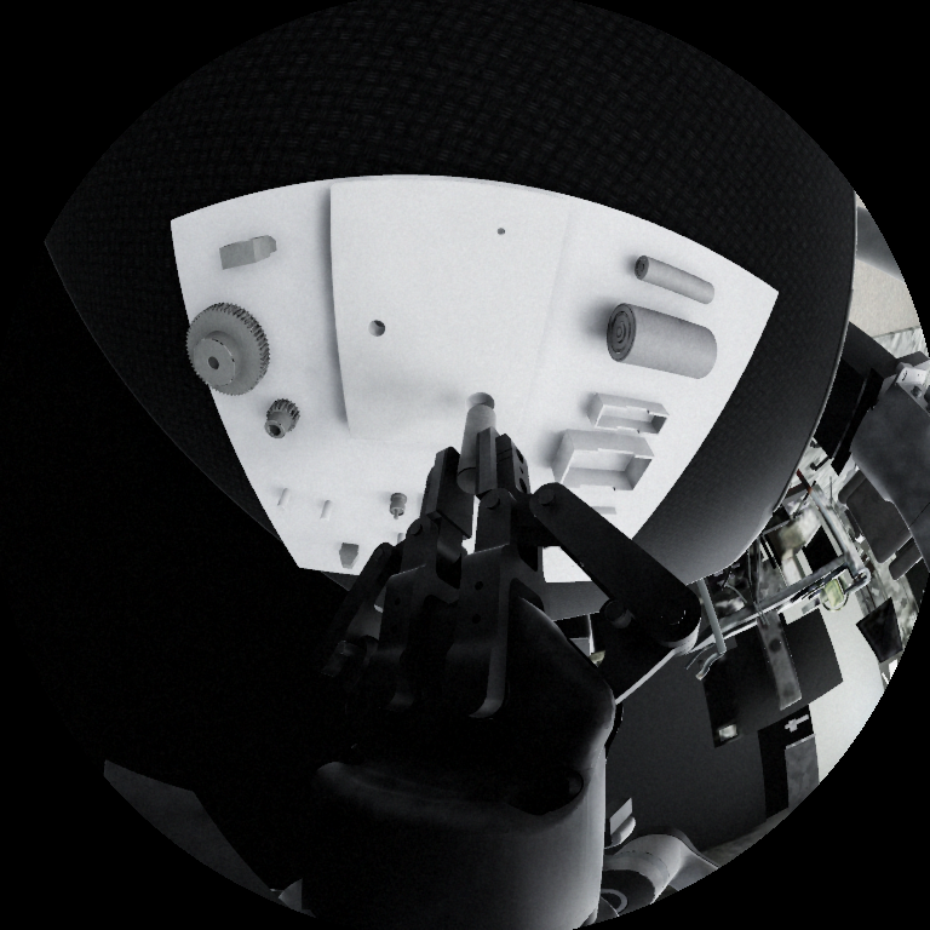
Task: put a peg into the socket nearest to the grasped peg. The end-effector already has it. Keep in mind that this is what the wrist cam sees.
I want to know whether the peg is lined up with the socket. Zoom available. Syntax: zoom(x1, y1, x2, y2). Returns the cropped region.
zoom(370, 320, 560, 510)
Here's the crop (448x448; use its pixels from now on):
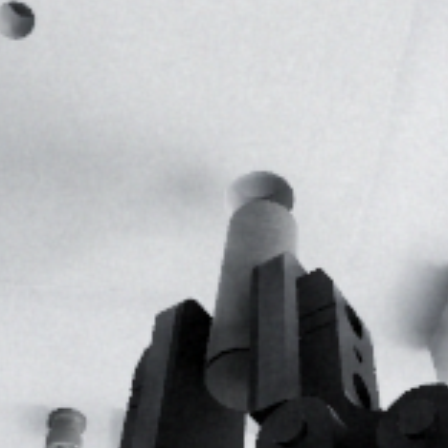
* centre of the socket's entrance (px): (259, 200)
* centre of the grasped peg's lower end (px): (263, 229)
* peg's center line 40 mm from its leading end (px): (250, 348)
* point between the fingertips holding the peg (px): (249, 338)
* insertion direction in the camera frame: [-0.01, -0.71, 0.71]
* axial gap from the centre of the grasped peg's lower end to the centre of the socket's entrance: 16.6 mm
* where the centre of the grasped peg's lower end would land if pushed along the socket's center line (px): (259, 188)
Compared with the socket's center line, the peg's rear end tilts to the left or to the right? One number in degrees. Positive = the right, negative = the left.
-6
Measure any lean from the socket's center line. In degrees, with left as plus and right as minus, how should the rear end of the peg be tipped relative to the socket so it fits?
-6°
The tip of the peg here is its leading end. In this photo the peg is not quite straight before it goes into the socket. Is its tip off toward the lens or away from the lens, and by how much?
Away from the lens, 4°
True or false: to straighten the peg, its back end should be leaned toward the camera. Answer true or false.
false
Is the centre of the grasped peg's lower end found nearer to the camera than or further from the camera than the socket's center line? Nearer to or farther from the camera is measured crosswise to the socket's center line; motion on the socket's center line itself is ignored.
nearer
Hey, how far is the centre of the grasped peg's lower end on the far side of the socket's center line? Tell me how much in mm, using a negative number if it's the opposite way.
-3.6
